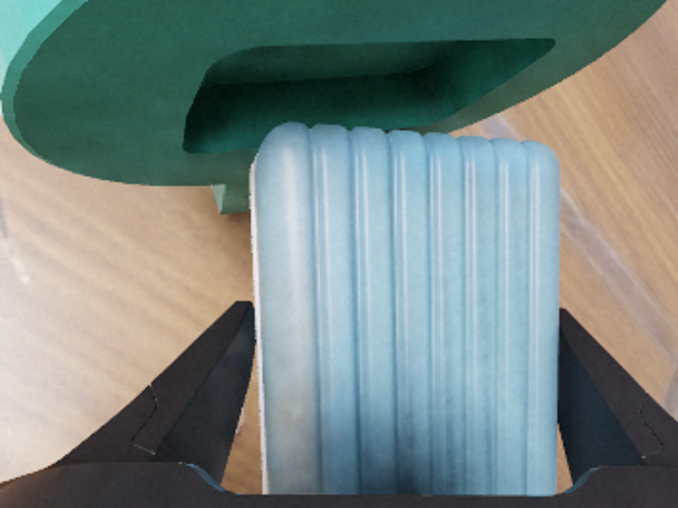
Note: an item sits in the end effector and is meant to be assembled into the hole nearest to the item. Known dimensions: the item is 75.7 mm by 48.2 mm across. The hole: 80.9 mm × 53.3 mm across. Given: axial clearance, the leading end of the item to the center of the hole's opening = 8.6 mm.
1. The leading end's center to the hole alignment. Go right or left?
Left

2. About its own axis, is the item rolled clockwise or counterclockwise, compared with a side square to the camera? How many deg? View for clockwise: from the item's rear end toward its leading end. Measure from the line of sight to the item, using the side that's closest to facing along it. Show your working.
Across its leading end, its midline runs from (273, 136) to (505, 152)
Square to the camera, that would run from (277, 145) to (519, 144)
So it's rolled about 18° clockwise
Final answer: 18° clockwise

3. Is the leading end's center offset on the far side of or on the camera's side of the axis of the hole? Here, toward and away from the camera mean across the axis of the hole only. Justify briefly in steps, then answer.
Leading end at (399, 145), hole at (369, 99)
Gap along the axis ≈ 8.6 mm
Pushed straight in, it lands at (390, 112)
Its miss has a component of 18.0 px away from the camera
Scale that way ≈ 1.19 px/mm
Offset = 18.0 / 1.19 = 15.1 mm
Final answer: Far side

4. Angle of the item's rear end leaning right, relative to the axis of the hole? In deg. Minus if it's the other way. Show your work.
Leading end at (399, 145)
50 mm back along its center line: (402, 333)
If it were straight, that would be at (448, 325)
The difference has a component of 46.6 px left
At about 3.64 px/mm, that's 46.6 / 3.64 = 12.8 mm
Its rear end leans asin(12.8 / 50) = 15° that way, so its leading end points right
Final answer: -15

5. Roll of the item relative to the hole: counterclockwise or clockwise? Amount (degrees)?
12° counterclockwise

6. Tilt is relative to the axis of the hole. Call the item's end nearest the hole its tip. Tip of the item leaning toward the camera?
No

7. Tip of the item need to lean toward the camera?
Yes
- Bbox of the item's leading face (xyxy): [269, 113, 544, 165]
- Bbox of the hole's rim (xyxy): [174, 37, 574, 158]
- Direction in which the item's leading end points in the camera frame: [-0.01, -1.00, -0.09]
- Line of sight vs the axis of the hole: 73°
